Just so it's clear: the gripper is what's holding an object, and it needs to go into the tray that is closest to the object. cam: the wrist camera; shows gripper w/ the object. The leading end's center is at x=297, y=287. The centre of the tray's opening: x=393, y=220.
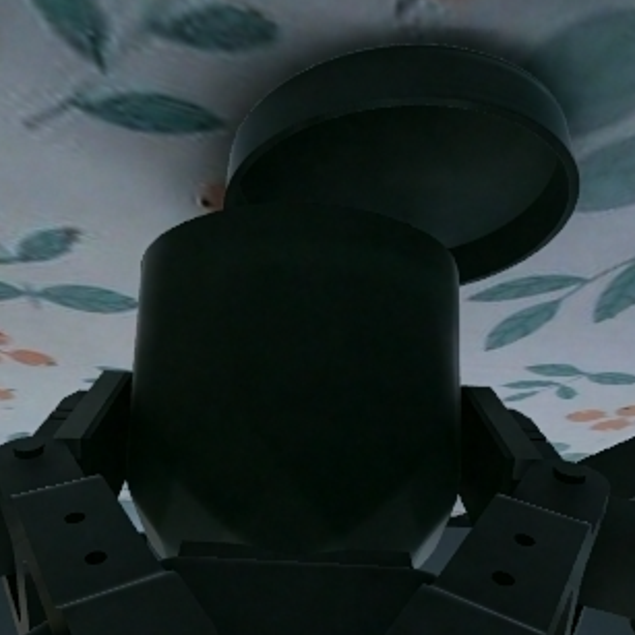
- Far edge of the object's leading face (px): x=306, y=342
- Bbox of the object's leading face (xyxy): [141, 203, 458, 342]
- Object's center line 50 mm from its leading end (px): x=291, y=493
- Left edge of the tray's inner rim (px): x=233, y=224
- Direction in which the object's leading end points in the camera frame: [0.05, -0.93, 0.36]
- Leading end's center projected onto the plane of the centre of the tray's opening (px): x=299, y=233
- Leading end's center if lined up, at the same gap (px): x=395, y=277
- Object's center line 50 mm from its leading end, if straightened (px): x=291, y=492
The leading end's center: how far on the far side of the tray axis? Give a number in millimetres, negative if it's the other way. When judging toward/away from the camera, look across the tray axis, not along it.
4.8
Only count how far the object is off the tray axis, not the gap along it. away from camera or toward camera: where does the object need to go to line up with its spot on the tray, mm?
toward camera, 4.8 mm
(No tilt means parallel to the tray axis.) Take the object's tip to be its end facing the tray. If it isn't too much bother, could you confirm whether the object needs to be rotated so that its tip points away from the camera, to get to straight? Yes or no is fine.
Yes
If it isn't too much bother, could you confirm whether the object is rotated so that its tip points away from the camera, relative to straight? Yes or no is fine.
No
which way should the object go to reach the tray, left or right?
right
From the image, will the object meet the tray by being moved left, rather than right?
No
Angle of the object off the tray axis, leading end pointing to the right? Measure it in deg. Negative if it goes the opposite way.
0.4
